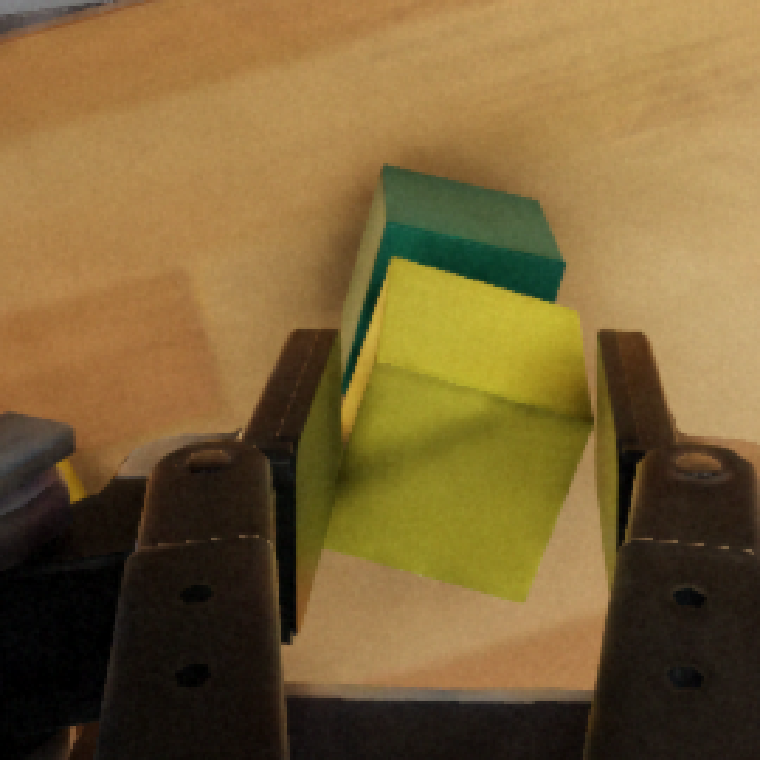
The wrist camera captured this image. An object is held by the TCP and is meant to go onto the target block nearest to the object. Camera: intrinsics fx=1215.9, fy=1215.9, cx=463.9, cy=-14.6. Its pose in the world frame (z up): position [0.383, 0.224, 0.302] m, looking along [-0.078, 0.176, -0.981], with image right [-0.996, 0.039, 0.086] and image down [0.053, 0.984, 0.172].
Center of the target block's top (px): (453, 329)
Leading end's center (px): (457, 364)
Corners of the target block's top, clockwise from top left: (385, 220), (569, 263), (517, 434), (337, 396)
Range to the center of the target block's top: 19.7 cm
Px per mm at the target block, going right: 6.4
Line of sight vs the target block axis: 26°
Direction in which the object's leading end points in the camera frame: [0.02, -0.24, 0.97]
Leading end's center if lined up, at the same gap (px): (455, 345)
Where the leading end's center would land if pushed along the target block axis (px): (454, 348)
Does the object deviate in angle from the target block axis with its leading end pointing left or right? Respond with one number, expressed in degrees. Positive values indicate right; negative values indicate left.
7
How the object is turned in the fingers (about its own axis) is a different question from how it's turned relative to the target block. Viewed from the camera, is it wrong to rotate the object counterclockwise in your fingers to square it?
No
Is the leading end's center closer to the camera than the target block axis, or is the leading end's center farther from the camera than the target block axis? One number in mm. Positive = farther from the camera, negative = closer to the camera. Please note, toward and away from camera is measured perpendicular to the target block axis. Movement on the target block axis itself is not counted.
3.1
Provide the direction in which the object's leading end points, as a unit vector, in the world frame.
[-0.11, -0.07, -0.99]
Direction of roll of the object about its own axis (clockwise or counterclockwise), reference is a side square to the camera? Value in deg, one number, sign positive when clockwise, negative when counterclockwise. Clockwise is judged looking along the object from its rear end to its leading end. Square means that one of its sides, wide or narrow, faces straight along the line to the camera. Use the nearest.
15
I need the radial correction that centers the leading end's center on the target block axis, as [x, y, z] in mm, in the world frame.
[0.1, -3.1, 0.0]
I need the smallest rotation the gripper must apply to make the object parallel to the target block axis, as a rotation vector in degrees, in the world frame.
[4, -6, 0]
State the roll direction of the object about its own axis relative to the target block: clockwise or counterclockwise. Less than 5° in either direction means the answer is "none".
none
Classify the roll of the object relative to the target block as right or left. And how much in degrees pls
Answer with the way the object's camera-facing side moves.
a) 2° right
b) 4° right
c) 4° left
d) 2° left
a
